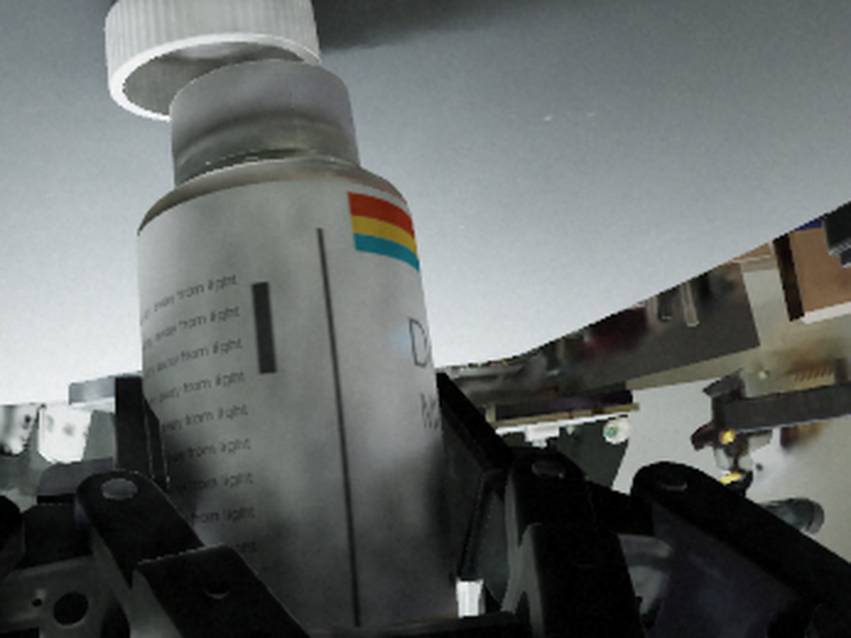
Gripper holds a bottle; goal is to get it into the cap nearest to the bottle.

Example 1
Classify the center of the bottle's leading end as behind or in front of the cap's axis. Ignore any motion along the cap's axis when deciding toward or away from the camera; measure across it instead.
behind
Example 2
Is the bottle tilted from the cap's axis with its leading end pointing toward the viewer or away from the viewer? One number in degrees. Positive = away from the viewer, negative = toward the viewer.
7.1
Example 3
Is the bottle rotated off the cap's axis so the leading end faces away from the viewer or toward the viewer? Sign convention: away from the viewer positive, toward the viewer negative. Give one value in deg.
7.1
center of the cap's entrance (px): x=215, y=83
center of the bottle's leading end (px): x=259, y=108
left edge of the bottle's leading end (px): x=169, y=118
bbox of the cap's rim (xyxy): [122, 41, 309, 118]
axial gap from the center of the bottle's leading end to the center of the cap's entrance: 3.2 mm
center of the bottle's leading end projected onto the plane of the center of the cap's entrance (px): x=257, y=93
